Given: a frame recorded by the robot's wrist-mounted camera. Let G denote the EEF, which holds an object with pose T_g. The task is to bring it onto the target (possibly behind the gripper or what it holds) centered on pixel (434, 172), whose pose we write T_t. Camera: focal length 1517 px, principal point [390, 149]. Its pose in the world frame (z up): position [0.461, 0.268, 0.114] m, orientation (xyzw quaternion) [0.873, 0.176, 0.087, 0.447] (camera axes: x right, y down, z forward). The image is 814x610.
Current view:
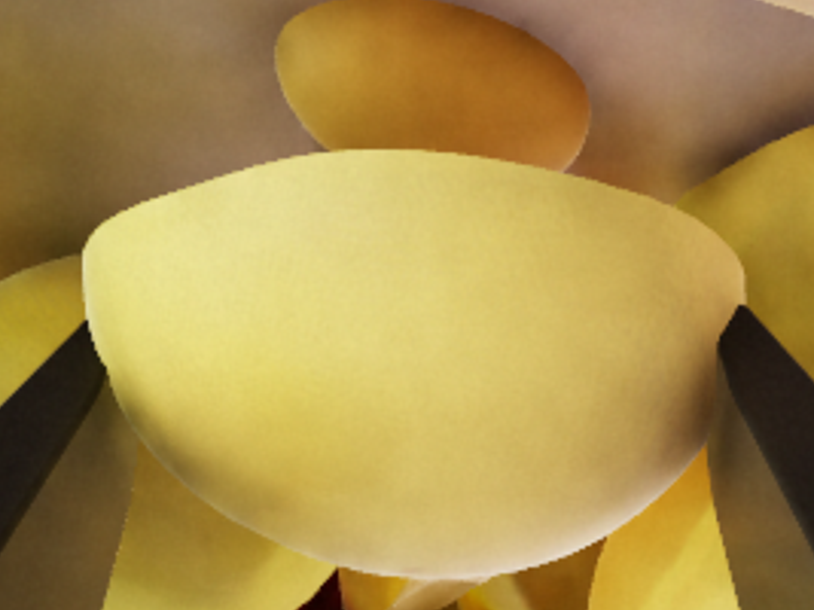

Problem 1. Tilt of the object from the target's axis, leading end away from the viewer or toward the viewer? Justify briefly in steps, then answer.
If it were straight, the object would be seen about 59° from end-on
It's seen about 68° from end-on
Its tail end leans 68 - 59 = 9° away from the viewer, so its leading end points toward the viewer
=> toward

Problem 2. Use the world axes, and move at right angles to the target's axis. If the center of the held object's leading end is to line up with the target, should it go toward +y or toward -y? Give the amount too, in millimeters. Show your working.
Move to the right ≈ 1.7 mm, along [0.91, 0.41, 0.00]
Move away from the viewer ≈ 8.1 mm, along [0.41, -0.91, 0.00]
y: 1.7 × 0.41 + 8.1 × -0.91 = -6.7 mm
=> 6.7 mm -y

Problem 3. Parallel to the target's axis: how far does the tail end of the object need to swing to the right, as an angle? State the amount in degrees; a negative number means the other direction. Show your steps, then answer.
Leading end at [420, 286]
20 mm back along its center line: [425, 476]
If it were straight, that would be at [421, 465]
The difference has a component of 3.1 px to the right
At about 10.26 px/mm, that's 3.1 / 10.26 = 0.3 mm
Its tail end leans asin(0.3 / 20) = 1° that way, so its leading end points to the left
=> -1

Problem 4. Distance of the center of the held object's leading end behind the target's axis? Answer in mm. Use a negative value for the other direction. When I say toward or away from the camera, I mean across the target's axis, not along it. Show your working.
Leading end at [420, 286], target at [434, 172]
Gap along the axis ≈ 20.2 mm
Pushed straight on, it lands at [419, 131]
Its miss has a component of 41.5 px toward the viewer
Scale that way ≈ 5.11 px/mm
Offset = 41.5 / 5.11 = 8.1 mm
=> -8.1

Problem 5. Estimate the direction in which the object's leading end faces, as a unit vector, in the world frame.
[-0.08, 0.14, -0.99]

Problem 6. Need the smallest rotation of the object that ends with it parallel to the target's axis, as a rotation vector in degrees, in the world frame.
[-8, -4, 0]

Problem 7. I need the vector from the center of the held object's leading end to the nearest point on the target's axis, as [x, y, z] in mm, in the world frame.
[4.8, -6.7, 0.0]

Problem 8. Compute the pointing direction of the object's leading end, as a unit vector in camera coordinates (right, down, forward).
[-0.01, -0.89, 0.45]
